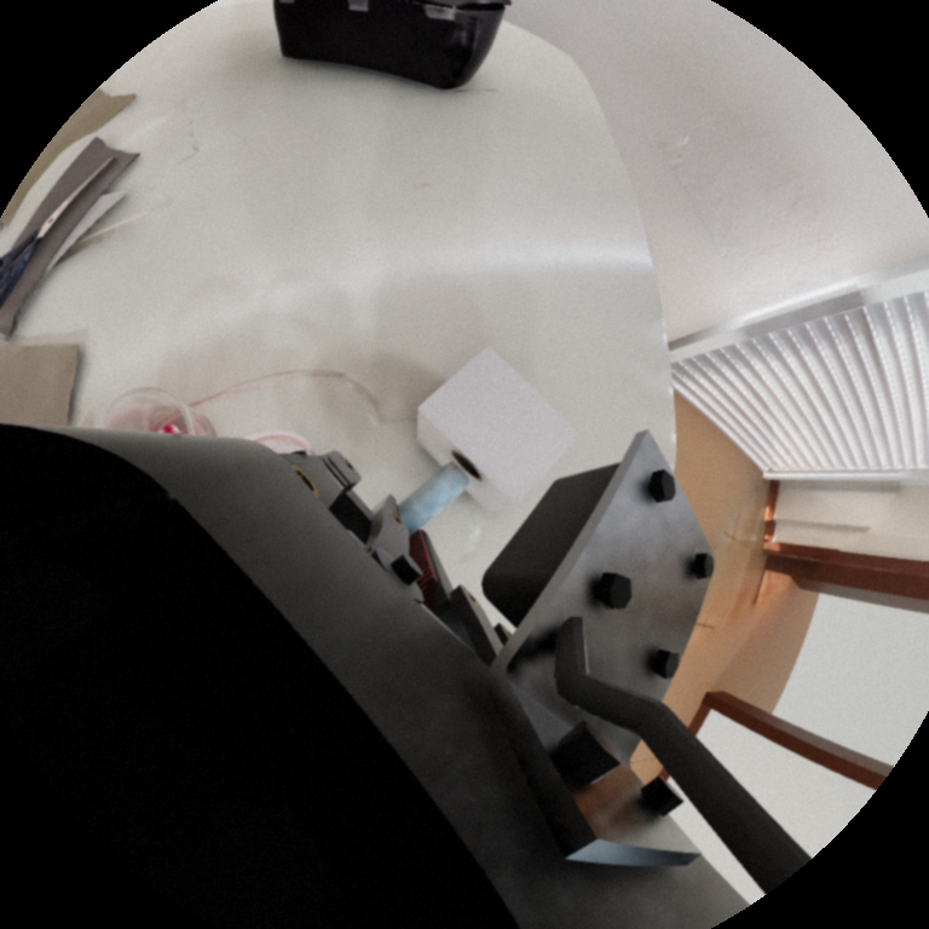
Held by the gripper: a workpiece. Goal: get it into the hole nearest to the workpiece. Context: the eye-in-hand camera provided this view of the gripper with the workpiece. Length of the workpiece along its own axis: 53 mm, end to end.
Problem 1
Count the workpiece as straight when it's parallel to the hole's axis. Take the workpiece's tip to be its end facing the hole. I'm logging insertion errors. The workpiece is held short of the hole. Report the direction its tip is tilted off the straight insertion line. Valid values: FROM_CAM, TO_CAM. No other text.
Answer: TO_CAM

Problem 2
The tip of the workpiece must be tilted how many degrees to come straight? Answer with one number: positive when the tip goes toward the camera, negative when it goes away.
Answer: -3°

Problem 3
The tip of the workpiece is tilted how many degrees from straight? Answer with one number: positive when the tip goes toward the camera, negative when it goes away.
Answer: +3°

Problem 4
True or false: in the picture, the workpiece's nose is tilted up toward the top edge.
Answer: False

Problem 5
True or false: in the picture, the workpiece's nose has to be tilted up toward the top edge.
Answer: True

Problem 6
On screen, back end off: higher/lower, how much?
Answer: Higher, 4°
